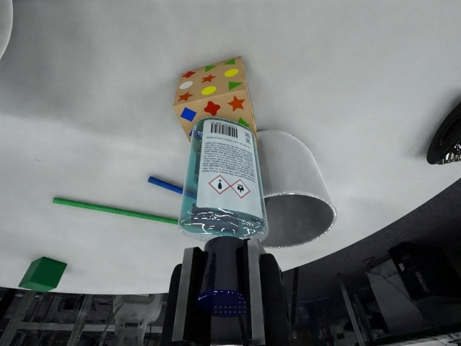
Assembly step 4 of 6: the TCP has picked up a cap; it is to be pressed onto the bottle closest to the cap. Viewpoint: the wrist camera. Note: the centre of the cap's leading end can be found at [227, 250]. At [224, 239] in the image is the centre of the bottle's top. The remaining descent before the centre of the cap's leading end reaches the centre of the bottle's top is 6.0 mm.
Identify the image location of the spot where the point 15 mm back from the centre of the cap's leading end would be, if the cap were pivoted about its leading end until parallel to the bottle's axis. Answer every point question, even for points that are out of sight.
[227, 281]
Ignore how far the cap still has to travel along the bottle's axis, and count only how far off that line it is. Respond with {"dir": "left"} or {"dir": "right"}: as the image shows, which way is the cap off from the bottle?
{"dir": "right"}
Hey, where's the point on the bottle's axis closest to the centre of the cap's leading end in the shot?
[224, 250]
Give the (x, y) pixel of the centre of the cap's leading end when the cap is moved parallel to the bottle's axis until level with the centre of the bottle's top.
[227, 239]
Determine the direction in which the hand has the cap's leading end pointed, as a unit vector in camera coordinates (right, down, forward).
[0.05, -0.61, 0.79]
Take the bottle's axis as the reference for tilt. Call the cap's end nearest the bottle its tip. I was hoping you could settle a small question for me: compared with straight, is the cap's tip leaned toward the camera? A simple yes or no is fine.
No
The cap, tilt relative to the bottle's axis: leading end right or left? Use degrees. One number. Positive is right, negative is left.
+4
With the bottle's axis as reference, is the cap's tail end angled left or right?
left
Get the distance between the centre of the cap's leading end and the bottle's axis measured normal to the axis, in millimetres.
1.6 mm
